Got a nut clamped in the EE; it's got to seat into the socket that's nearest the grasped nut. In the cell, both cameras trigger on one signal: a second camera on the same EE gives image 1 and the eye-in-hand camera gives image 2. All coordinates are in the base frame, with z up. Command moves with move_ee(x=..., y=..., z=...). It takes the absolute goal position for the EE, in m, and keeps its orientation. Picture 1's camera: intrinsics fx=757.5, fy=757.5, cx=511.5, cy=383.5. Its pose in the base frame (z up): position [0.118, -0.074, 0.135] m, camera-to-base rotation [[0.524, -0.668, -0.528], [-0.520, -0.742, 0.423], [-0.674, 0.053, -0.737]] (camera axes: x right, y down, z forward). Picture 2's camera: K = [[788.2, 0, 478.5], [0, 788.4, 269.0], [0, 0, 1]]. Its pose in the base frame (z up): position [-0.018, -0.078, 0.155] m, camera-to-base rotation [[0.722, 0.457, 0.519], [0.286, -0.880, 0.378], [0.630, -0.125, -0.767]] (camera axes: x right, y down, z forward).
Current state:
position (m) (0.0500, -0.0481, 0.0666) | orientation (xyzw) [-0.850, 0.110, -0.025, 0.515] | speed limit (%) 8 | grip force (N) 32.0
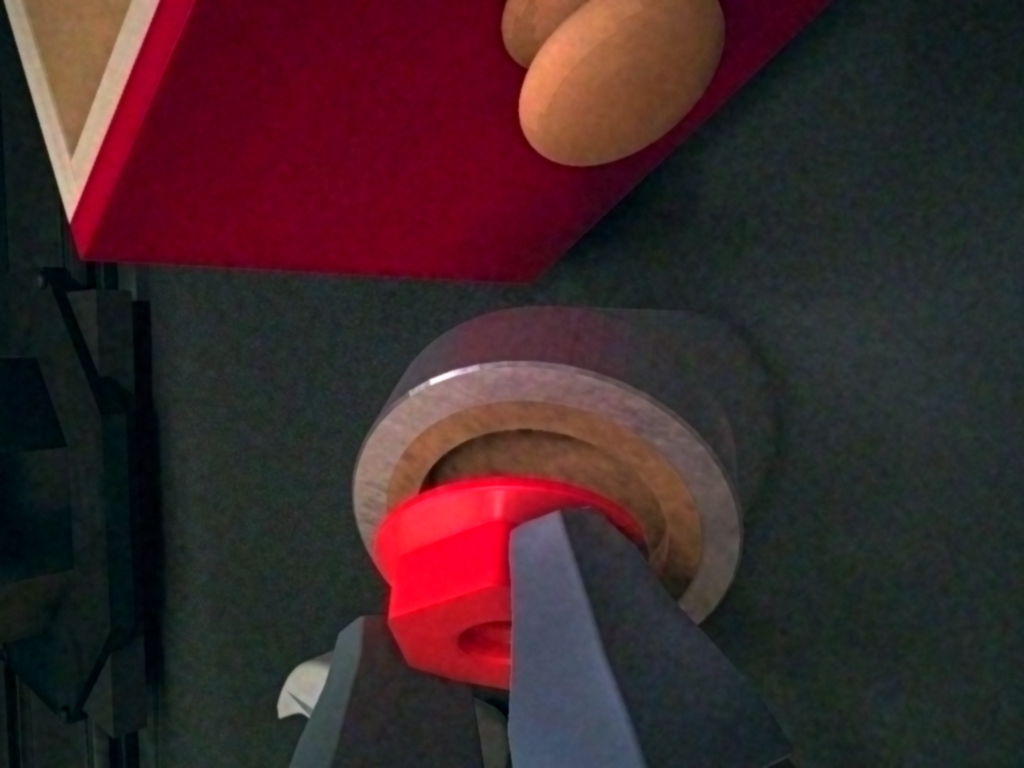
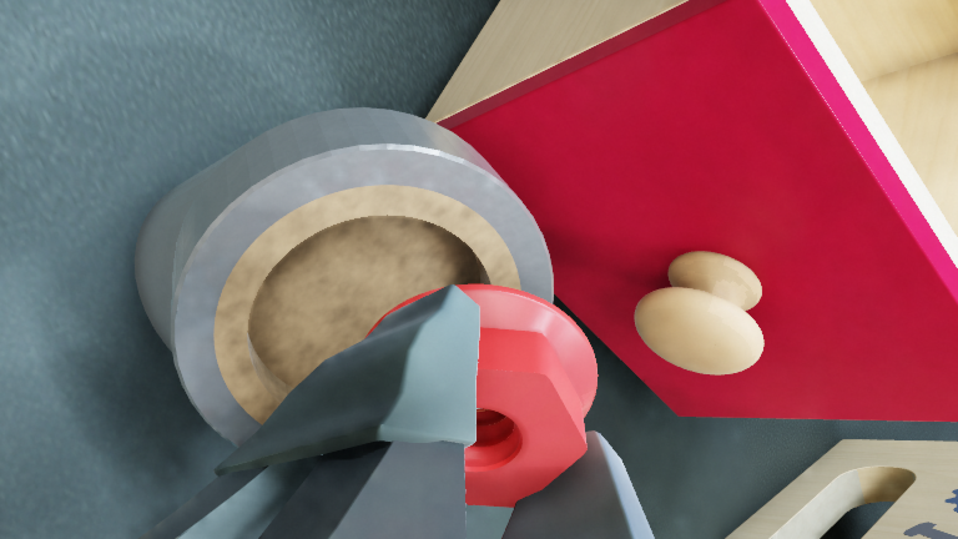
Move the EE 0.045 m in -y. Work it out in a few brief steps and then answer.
Now at (0.0500, -0.0481, 0.0666)
Move by (0.0000, -0.0450, 0.0000)
x: 0.0500 + 0.0000 = 0.0500
y: -0.0481 - 0.0450 = -0.0931
z: 0.0666 + 0.0000 = 0.0666
Answer: move_ee(x=0.0500, y=-0.0931, z=0.0666)
